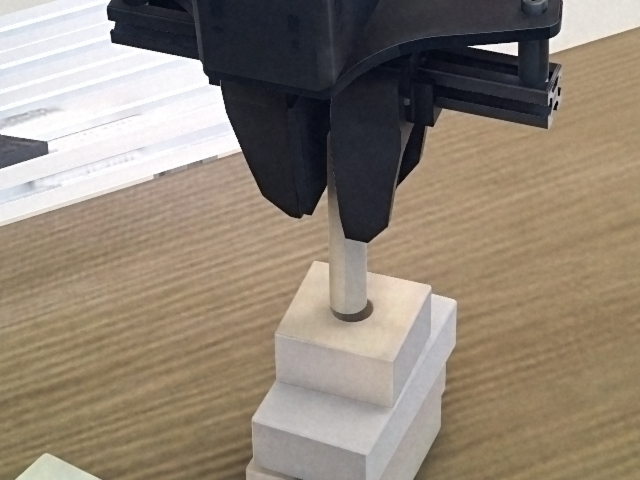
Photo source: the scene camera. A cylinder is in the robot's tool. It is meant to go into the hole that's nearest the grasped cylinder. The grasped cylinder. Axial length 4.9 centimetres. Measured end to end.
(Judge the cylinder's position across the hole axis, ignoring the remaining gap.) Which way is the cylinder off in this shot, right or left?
It's off to the left.
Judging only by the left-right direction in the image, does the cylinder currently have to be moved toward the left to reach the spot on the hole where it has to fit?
No
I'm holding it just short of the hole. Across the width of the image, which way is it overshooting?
To the left.
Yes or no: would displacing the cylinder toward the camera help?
No
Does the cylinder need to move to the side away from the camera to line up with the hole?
Yes
